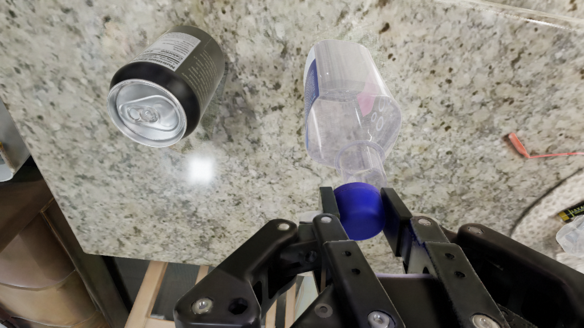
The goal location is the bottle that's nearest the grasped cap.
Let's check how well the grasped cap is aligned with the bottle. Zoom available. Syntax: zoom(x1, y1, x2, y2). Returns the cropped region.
zoom(310, 160, 410, 260)
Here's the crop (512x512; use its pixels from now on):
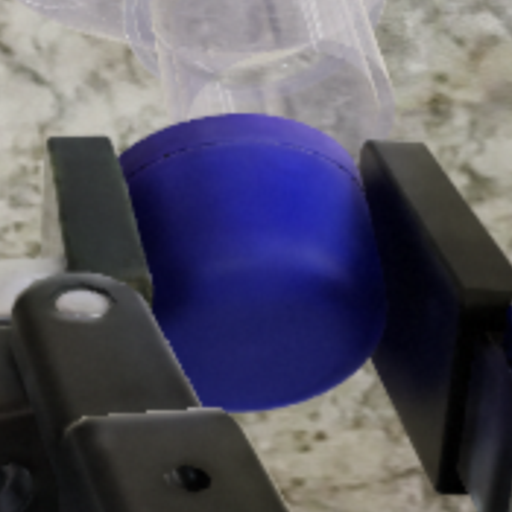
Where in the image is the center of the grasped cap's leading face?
[224, 202]
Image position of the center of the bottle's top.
[281, 121]
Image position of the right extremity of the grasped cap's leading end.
[361, 178]
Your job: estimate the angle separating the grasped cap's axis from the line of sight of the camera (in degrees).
51
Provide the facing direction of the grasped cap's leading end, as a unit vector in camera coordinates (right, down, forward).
[0.02, -0.69, 0.73]
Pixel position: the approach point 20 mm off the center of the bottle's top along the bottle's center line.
[315, 253]
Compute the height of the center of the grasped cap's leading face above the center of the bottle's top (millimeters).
5.2
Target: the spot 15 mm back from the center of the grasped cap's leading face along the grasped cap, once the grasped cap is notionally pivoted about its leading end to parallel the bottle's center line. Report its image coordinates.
[244, 304]
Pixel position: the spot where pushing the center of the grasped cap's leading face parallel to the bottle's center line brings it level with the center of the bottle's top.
[218, 170]
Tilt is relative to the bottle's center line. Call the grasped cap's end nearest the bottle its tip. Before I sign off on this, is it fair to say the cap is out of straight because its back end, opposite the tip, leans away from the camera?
Yes
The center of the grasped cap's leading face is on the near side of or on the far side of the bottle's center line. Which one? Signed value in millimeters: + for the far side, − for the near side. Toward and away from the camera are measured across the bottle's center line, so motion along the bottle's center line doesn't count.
5.9
